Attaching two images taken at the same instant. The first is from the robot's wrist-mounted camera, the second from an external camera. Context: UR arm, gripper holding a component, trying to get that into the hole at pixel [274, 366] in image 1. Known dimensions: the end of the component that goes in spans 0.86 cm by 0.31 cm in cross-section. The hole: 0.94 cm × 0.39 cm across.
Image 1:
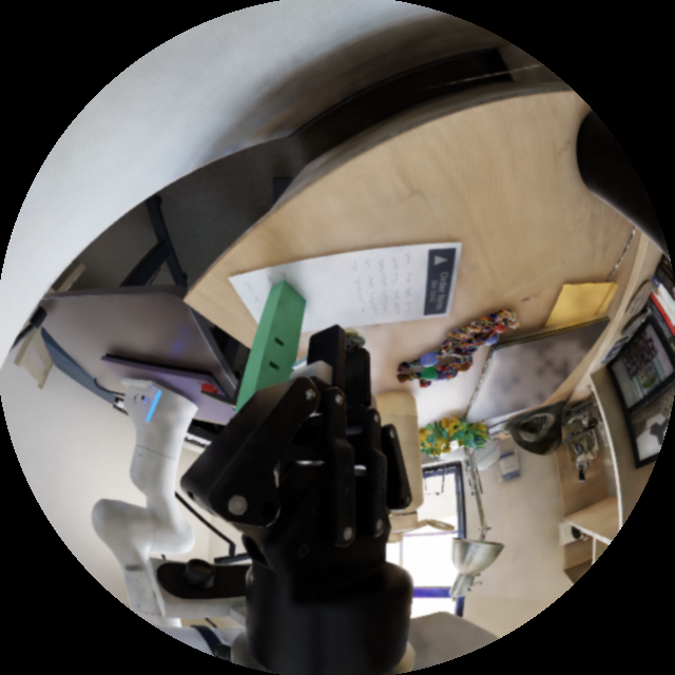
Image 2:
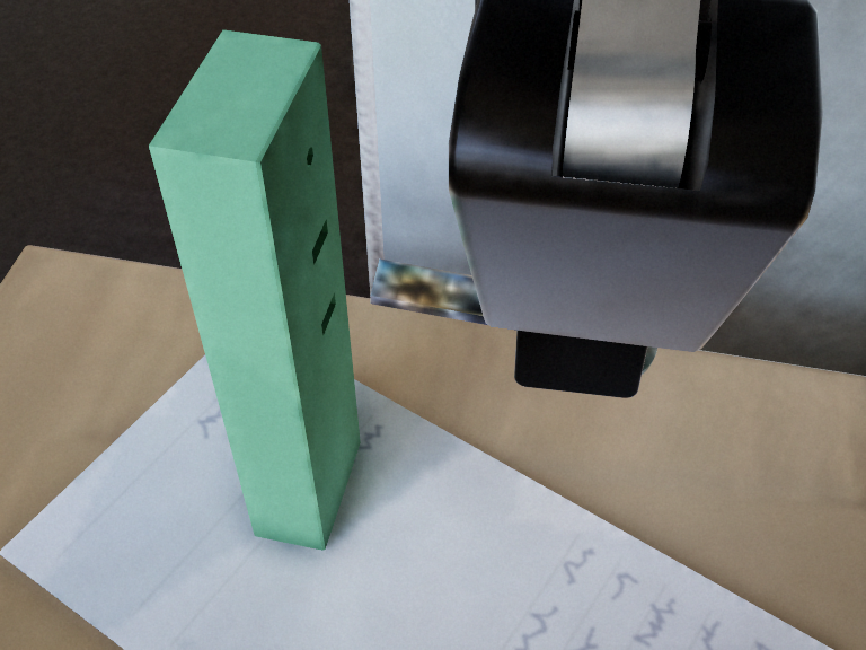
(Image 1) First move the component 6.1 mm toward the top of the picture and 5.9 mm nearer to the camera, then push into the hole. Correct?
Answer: Not yet. Swing the component's rear end 6 degrees toward the bottom of the picture, pivoting on its leading end. Twist it 10 degrees clockwise, as seen from its rear end. Then make that move, and guide it straight in.
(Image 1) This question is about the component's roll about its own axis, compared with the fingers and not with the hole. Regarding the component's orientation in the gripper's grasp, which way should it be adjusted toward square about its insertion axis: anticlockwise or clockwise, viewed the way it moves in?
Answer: Clockwise
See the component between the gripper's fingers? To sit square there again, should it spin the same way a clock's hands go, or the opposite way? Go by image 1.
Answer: It should spin the same way as a clock's hands, by 9°.
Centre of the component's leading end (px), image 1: [295, 367]
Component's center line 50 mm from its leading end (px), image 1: [355, 337]
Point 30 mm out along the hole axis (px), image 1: [306, 354]
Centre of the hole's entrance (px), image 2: [320, 241]
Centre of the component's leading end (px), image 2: [374, 281]
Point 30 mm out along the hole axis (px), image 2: [471, 266]
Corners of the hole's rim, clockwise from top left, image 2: [326, 218], [328, 232], [313, 265], [312, 251]
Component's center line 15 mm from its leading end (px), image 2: [453, 295]
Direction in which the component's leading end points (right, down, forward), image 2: [-0.98, -0.18, 0.03]
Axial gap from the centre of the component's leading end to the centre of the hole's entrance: 13.3 mm
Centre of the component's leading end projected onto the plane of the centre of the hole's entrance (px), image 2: [306, 269]
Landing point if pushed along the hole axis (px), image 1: [282, 372]
